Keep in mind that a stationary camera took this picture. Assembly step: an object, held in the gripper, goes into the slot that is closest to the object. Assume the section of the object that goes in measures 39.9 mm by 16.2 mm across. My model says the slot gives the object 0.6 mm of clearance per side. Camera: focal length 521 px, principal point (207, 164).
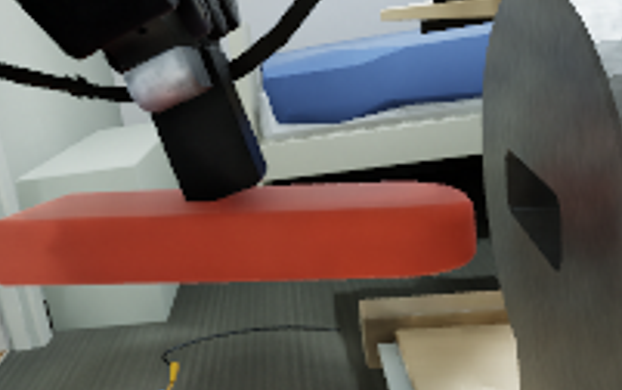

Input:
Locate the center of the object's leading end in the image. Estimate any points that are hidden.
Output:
(472, 222)
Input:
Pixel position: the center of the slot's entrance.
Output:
(529, 203)
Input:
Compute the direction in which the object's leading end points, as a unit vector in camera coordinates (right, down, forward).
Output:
[0.95, -0.07, -0.30]
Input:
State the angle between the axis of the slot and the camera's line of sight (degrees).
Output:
76
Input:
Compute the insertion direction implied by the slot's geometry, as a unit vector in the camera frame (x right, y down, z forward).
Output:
[0.95, -0.09, -0.30]
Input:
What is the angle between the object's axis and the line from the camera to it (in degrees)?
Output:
81
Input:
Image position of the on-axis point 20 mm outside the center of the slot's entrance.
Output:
(435, 208)
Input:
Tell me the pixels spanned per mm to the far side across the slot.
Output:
1.2
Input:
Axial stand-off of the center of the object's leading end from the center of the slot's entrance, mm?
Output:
12.7 mm
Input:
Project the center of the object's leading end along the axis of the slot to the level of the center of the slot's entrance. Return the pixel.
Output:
(534, 218)
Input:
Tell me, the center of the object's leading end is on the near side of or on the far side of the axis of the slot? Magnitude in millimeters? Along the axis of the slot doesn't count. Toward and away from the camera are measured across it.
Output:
Hard to tell from this view: probably between 12.0 mm to the near side and 0.0 mm. I'd look again from closer, or from another side.
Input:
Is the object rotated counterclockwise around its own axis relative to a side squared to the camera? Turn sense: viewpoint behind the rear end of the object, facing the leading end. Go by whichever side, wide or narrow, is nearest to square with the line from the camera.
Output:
no
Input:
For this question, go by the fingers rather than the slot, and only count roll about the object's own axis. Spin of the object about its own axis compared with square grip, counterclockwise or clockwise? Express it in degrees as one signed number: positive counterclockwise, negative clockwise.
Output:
2
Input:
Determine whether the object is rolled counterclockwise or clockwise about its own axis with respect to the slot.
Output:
counterclockwise
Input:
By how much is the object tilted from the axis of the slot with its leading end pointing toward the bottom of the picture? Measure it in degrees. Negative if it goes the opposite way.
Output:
1
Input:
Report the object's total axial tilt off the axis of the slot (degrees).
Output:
1
